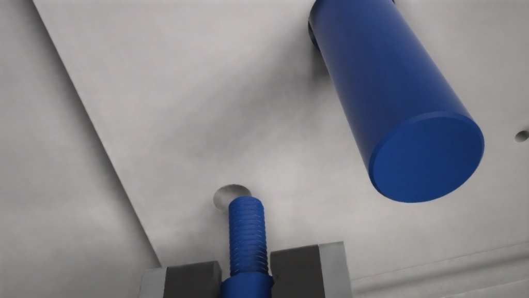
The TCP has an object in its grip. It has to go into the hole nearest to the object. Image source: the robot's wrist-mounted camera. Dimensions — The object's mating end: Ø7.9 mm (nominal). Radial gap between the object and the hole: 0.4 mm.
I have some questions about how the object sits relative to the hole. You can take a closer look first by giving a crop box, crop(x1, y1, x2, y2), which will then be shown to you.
crop(120, 78, 340, 298)
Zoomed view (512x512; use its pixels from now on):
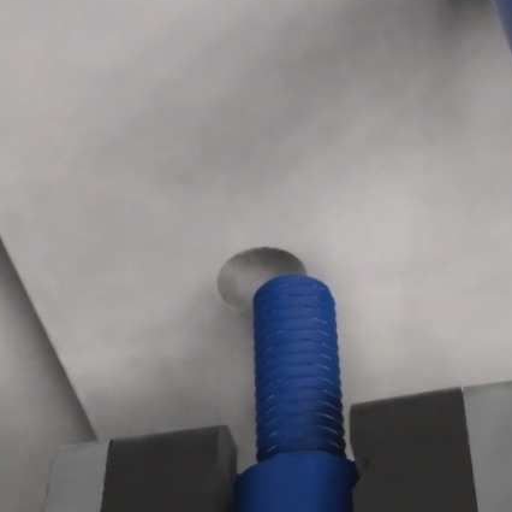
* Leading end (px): (293, 299)
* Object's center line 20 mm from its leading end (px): (302, 487)

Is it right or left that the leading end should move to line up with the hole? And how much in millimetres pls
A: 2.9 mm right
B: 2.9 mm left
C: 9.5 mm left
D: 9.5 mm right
B

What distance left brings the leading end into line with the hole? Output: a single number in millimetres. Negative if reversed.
2.9

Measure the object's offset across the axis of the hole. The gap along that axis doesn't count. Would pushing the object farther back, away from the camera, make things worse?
No

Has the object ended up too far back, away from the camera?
No
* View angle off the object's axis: 54°
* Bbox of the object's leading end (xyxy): [252, 274, 334, 323]

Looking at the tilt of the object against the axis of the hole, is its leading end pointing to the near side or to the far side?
Near side

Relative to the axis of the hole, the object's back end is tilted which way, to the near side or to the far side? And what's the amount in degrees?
Far side, 9°
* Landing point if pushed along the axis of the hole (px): (289, 267)

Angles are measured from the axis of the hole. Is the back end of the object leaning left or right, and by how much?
Left, 3°

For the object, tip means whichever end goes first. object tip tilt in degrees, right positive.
3
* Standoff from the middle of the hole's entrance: 4.6 mm
